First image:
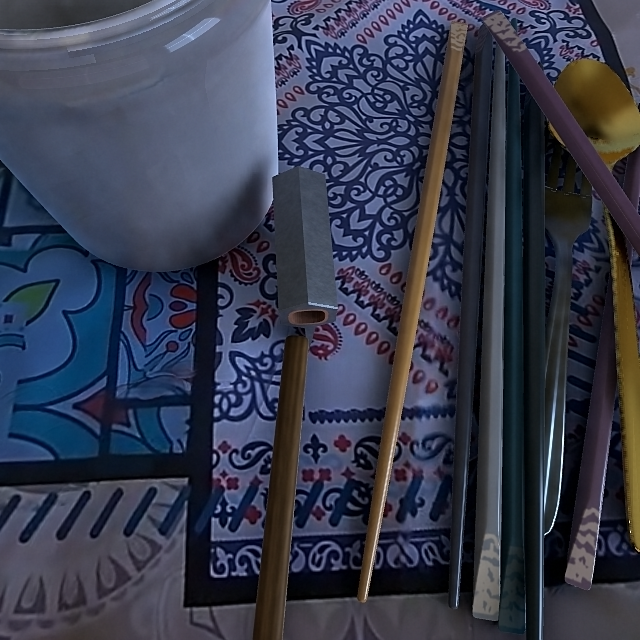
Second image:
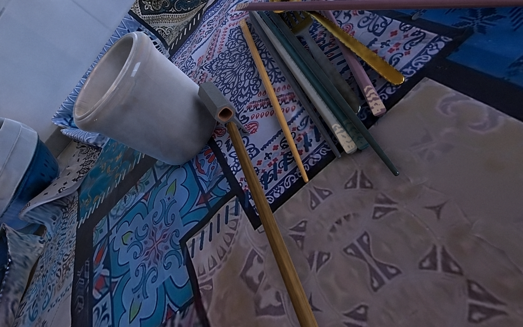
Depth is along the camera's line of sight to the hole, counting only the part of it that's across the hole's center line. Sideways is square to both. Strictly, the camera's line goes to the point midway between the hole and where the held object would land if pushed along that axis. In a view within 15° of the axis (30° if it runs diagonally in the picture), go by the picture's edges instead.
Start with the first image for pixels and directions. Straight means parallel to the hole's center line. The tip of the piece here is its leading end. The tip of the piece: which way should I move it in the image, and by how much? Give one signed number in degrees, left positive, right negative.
8°

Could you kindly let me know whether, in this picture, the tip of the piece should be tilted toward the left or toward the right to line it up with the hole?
The tip should be tilted toward the left.

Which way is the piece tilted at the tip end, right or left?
Right

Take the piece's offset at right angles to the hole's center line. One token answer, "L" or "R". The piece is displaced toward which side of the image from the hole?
L

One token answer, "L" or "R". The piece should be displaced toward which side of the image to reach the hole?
R

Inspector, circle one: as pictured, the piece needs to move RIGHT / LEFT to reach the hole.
Right

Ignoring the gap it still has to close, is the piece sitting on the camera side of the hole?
No

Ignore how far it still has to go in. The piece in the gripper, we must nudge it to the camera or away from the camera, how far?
To the camera, 8 mm.

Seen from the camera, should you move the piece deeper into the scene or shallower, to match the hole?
Shallower

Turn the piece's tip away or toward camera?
toward
